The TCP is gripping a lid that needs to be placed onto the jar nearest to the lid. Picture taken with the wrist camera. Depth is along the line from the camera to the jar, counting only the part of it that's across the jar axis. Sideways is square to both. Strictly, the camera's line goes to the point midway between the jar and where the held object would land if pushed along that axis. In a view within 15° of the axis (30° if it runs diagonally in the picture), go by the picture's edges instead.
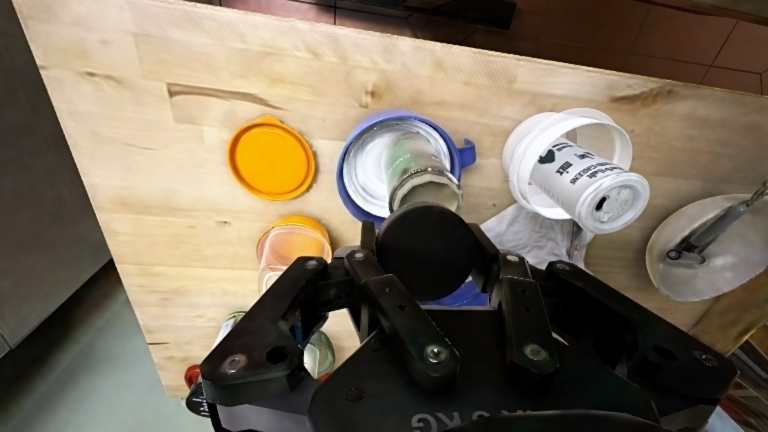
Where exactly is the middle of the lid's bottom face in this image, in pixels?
(422, 247)
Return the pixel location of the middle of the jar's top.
(429, 210)
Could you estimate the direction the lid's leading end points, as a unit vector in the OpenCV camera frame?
[-0.06, -0.19, 0.98]
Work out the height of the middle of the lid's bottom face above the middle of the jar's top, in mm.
36
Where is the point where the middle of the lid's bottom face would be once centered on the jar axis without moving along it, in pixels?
(443, 244)
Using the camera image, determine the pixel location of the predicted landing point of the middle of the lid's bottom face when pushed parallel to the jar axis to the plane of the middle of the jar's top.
(411, 213)
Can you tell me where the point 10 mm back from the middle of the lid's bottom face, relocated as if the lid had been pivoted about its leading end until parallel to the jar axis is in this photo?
(425, 259)
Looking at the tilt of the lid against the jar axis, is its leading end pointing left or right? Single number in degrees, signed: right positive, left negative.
-6
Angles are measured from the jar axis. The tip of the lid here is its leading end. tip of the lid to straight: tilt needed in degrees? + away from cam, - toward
-19°
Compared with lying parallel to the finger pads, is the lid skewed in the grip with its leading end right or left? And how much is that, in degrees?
0°
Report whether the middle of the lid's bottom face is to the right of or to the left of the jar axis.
Left
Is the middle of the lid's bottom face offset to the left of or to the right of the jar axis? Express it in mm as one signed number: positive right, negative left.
-11
